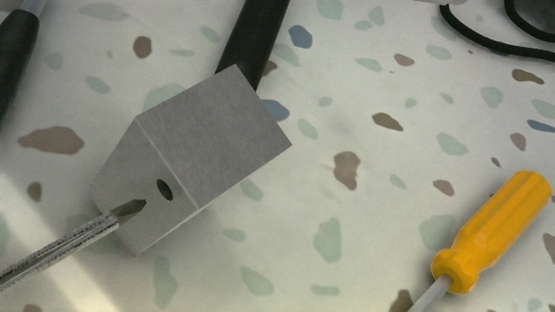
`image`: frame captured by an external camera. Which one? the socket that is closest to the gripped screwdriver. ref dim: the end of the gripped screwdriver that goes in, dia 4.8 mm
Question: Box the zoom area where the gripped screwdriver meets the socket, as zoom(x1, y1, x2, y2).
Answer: zoom(60, 140, 200, 280)
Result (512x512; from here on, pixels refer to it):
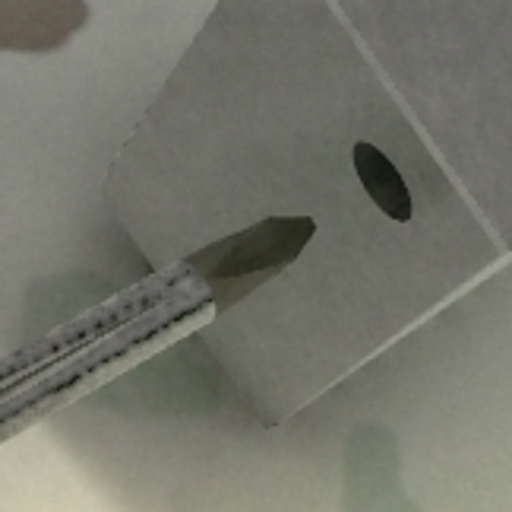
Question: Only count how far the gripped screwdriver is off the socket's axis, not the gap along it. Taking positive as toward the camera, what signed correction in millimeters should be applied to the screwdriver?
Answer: +7 mm
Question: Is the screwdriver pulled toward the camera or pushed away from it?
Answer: pushed
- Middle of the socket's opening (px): [382, 181]
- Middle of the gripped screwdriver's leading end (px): [311, 224]
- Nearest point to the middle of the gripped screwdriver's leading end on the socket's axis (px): [344, 206]
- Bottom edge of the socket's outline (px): [407, 221]
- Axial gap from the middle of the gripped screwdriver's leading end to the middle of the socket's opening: 3 mm
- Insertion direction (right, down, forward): [0.68, -0.47, 0.56]
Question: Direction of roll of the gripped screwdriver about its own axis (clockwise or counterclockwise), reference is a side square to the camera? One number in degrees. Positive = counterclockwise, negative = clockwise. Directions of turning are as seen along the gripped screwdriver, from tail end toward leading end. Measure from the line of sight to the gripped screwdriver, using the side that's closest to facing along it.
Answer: 6
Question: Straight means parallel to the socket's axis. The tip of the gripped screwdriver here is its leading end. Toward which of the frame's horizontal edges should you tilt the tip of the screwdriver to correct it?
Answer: Toward the top edge
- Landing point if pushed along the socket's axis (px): [348, 200]
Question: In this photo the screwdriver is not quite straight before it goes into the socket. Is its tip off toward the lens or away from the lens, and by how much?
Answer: Away from the lens, 9°
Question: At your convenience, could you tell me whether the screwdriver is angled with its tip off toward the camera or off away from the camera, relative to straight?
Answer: Away
